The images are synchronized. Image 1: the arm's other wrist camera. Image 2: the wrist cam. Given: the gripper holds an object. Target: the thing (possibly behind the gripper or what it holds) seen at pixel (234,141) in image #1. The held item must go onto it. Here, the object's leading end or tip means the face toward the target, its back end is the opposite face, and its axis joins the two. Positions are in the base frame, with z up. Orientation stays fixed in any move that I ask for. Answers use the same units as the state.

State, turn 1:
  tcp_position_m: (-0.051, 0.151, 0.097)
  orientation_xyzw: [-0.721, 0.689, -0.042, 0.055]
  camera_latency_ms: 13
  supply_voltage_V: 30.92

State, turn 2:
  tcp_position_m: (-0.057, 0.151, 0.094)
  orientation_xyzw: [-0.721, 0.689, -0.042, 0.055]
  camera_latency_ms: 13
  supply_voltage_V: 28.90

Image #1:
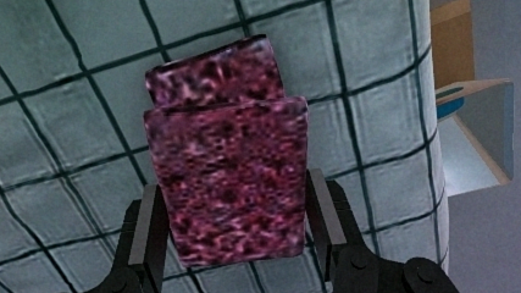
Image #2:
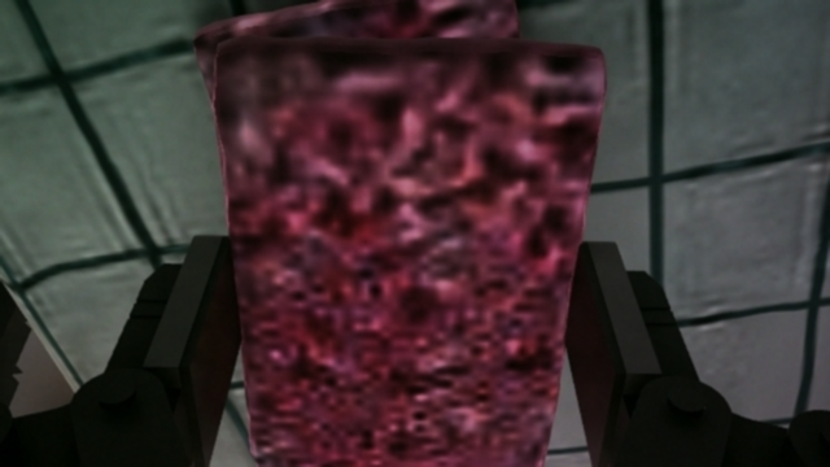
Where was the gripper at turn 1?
(-0.051, 0.151, 0.097)
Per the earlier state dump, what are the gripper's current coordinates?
(-0.057, 0.151, 0.094)
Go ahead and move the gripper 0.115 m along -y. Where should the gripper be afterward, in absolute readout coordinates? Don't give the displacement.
(-0.057, 0.036, 0.094)
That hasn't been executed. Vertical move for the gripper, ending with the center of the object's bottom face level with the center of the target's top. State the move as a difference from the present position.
(0.000, 0.000, -0.028)
